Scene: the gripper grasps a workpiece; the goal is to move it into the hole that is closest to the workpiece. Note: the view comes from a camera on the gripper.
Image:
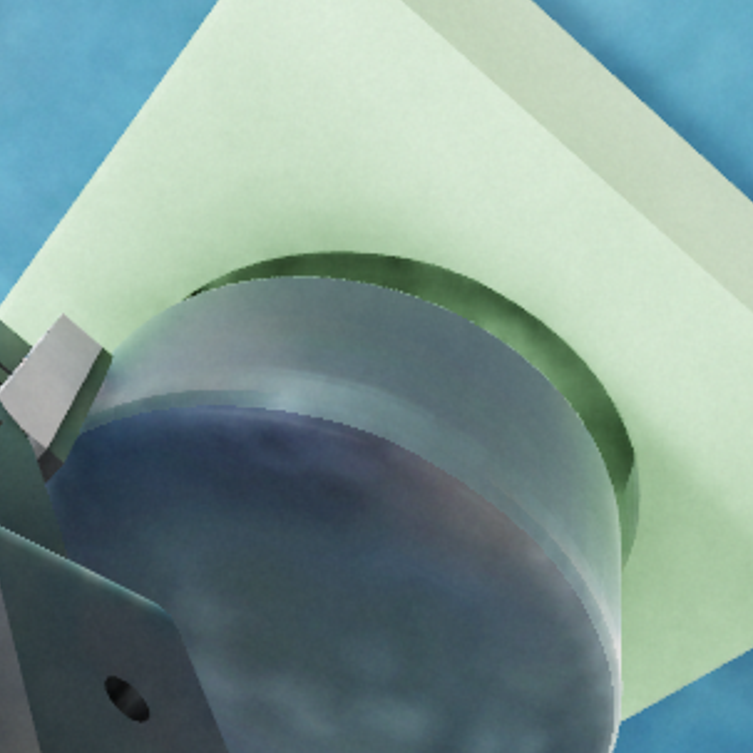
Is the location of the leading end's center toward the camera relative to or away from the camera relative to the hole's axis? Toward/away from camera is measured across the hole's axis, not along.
toward
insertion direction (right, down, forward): [0.23, -0.55, 0.80]
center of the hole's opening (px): (360,496)

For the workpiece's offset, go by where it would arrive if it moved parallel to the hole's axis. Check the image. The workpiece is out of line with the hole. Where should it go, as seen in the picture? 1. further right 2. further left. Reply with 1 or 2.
1

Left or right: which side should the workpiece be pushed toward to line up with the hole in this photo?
right
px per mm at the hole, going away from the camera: 6.2
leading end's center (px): (330,527)
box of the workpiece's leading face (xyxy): [72, 276, 619, 724]
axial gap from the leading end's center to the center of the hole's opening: 16.6 mm
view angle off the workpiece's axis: 40 degrees

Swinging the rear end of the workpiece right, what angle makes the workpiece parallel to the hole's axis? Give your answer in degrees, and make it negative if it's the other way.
1
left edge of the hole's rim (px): (106,422)
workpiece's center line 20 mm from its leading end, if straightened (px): (291,658)
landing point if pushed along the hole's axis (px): (356,441)
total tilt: 1 degree
